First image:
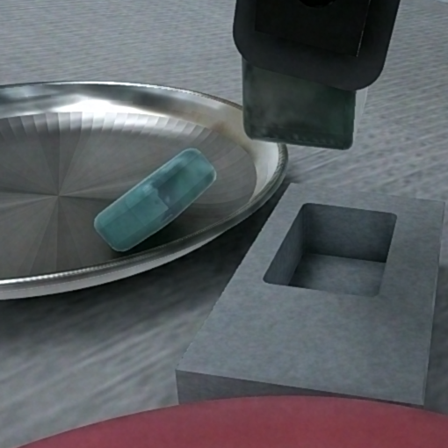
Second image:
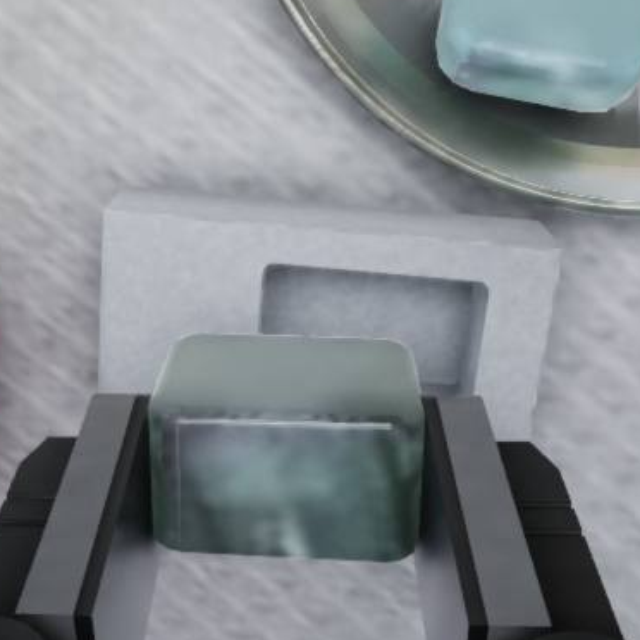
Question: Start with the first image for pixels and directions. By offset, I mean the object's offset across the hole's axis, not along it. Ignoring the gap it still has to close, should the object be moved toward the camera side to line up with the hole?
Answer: No

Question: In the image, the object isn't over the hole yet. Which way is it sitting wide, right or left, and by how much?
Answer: Left, 5.8 mm

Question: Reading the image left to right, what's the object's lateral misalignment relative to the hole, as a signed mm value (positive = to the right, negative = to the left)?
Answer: -5.8 mm

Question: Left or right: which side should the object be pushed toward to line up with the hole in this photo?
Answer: right

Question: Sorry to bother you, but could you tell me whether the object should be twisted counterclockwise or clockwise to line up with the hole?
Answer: Clockwise
